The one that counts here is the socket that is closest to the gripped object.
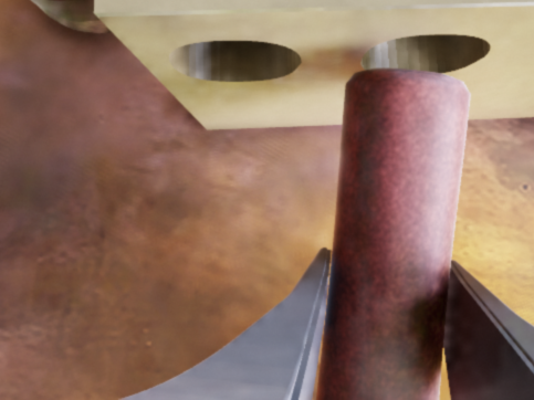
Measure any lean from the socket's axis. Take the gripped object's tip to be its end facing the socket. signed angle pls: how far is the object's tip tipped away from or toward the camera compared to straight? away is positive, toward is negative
-12°
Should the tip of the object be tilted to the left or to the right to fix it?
The tip should be tilted to the left.
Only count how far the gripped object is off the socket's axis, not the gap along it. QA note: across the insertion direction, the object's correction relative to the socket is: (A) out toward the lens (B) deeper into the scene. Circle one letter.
B
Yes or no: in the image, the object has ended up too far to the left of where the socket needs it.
Yes
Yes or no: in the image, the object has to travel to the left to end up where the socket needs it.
No
